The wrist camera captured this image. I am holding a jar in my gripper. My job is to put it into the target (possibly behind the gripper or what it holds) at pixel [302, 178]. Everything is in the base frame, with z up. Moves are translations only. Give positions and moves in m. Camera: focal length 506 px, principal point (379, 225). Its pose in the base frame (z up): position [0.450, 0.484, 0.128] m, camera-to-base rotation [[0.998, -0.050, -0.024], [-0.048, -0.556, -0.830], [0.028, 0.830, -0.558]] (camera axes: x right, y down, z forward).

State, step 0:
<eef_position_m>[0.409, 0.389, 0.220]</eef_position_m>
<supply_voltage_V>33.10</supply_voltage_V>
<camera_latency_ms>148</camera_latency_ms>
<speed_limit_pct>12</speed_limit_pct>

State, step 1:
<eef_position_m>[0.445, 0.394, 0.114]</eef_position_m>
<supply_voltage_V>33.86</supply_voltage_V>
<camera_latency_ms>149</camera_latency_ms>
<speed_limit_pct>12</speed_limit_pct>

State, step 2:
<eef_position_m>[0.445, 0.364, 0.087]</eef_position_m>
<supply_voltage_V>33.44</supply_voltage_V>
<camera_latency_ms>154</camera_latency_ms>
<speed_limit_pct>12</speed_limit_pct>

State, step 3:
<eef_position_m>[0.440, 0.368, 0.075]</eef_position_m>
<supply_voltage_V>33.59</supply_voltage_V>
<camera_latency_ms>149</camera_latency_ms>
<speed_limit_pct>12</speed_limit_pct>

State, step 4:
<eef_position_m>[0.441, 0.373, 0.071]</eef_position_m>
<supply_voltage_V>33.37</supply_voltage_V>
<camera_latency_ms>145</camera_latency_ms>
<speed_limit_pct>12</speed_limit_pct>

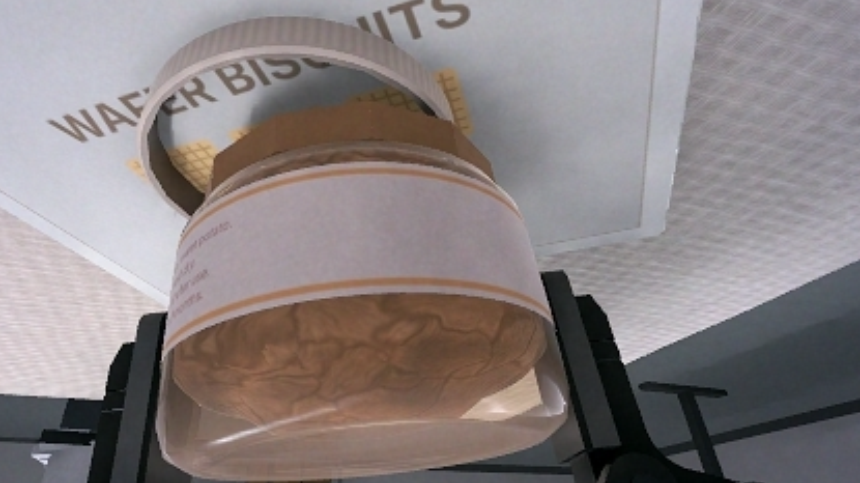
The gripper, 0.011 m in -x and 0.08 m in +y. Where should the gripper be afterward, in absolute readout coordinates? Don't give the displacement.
[0.430, 0.453, 0.071]
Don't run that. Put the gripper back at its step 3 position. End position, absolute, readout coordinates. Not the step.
[0.440, 0.368, 0.075]
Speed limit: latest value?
12%
